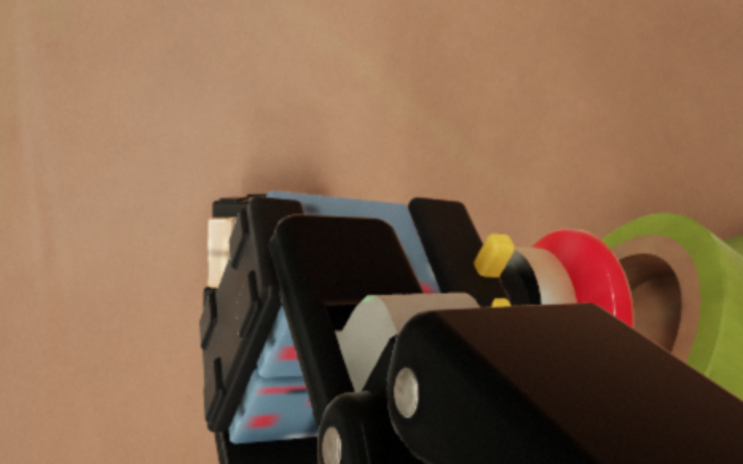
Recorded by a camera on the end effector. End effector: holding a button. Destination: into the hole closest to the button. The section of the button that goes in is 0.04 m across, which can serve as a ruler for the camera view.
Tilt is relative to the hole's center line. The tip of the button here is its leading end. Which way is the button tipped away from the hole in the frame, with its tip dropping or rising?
rising

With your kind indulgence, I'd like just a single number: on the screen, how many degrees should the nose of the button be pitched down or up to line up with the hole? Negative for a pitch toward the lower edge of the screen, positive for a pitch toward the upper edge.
-24°

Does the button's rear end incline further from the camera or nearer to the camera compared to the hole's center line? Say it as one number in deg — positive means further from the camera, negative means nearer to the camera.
-11
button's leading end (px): (583, 315)
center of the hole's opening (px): (612, 334)
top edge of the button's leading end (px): (600, 239)
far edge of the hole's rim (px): (571, 307)
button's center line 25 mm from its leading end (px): (495, 315)
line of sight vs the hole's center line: 55°
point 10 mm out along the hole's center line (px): (582, 314)
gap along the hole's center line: 9.3 mm
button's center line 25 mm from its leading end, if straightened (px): (503, 263)
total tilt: 26°
